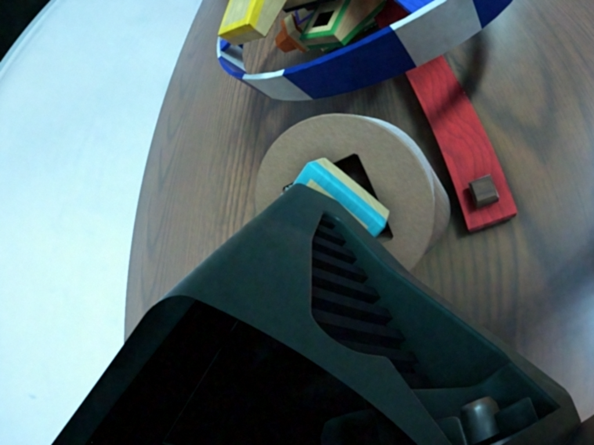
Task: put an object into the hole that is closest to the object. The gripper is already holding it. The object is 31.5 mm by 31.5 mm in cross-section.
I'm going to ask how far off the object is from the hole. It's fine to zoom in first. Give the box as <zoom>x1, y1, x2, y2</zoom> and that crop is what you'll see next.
<zoom>210, 90, 410, 290</zoom>
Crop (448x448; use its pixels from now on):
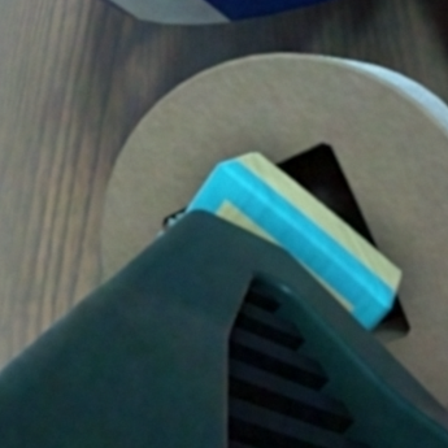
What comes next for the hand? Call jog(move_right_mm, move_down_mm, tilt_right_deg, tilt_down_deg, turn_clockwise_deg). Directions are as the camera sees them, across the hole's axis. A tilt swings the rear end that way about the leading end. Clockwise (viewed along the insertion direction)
jog(0.1, 0.1, -2, 0, 27)
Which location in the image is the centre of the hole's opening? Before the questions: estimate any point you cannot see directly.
(281, 274)
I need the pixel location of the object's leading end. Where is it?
(274, 279)
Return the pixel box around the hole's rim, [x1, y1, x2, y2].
[159, 139, 413, 389]
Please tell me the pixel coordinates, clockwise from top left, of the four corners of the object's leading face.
(255, 147), (406, 273), (290, 398), (158, 285)
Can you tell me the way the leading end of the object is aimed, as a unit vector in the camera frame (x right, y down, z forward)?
[0.40, -0.31, 0.86]
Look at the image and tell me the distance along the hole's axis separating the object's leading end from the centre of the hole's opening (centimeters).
0.36 cm
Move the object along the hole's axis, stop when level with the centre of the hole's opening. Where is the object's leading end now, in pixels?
(281, 273)
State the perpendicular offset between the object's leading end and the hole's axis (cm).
0.01 cm
